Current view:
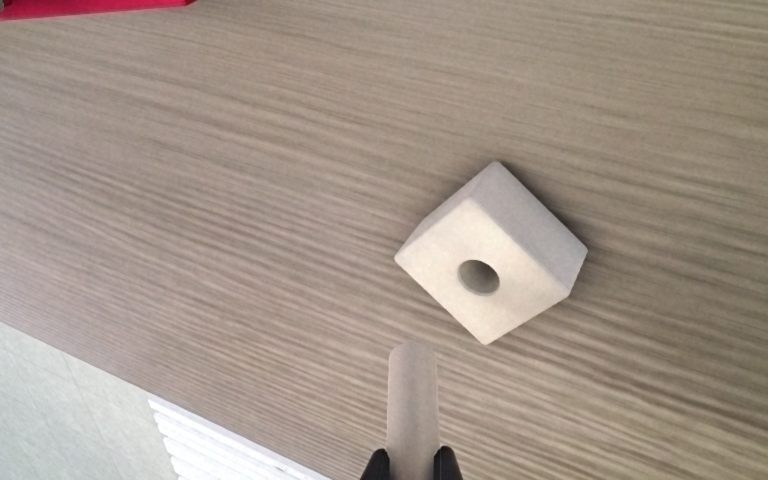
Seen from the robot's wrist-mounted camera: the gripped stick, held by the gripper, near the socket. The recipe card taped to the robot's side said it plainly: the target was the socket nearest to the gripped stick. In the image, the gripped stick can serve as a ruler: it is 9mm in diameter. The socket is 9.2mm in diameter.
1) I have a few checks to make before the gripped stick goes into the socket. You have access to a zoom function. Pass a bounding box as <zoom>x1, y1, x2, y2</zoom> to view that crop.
<zoom>240, 180, 540, 480</zoom>
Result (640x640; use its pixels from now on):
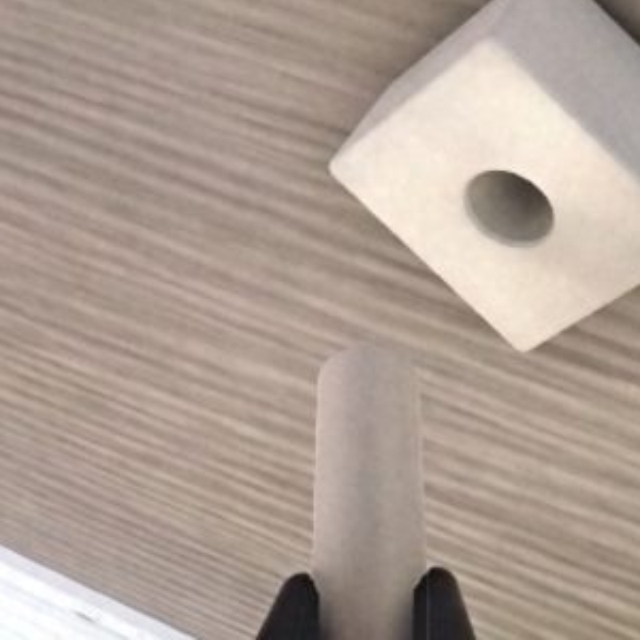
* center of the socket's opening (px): (507, 211)
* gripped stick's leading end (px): (368, 377)
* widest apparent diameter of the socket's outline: 94 px
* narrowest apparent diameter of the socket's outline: 66 px
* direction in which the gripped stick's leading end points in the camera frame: [0.03, -0.63, 0.78]
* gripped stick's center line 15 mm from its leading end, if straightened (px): (289, 501)
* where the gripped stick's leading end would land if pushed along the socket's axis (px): (478, 202)
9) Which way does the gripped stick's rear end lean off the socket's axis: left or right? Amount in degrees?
24° right
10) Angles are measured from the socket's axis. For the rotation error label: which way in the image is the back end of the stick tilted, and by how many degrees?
Right, 24°
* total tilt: 26°
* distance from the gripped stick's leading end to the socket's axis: 3.1 mm
